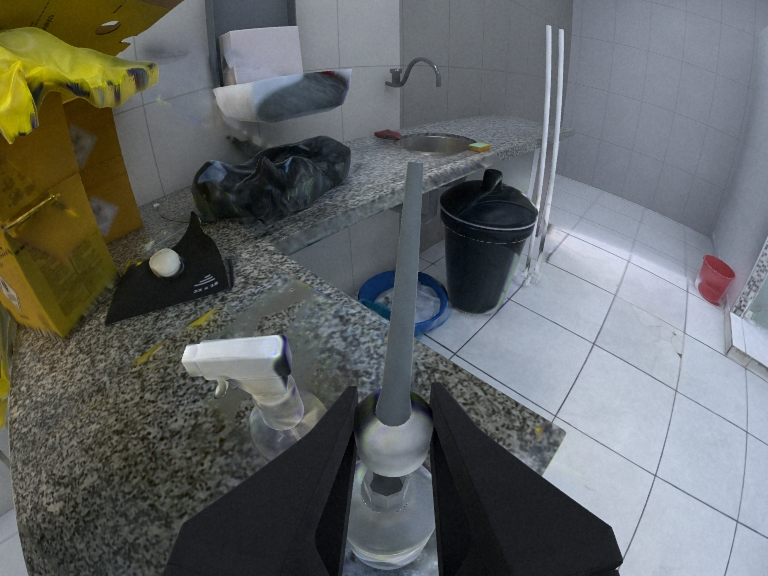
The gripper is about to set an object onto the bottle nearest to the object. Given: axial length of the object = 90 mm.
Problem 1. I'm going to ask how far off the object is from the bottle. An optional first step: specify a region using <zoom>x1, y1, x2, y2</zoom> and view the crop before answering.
<zoom>200, 250, 500, 550</zoom>
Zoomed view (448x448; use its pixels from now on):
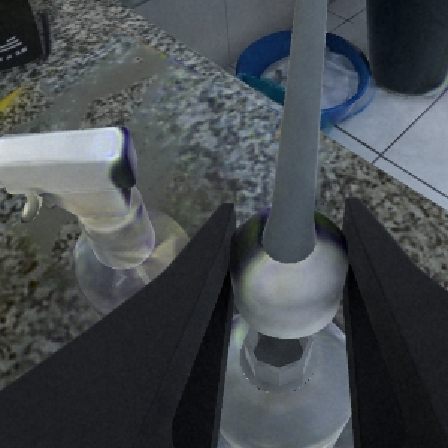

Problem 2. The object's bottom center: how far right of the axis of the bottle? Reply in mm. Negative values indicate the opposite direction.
2.5

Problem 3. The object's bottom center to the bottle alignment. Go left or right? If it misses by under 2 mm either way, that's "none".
left

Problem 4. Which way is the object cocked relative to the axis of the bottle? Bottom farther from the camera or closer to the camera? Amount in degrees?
farther, 1 deg

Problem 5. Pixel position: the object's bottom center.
[288, 290]

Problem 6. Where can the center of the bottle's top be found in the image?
[278, 340]

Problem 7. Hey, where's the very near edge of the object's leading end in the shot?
[288, 339]

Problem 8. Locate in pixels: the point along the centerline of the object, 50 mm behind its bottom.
[290, 153]

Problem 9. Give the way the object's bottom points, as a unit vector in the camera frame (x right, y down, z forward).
[0.01, 0.78, 0.62]

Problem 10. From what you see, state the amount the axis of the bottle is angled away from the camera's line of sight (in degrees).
21 deg

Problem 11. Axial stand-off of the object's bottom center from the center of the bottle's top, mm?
34.7 mm

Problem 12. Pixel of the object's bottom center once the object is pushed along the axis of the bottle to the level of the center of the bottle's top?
[286, 341]
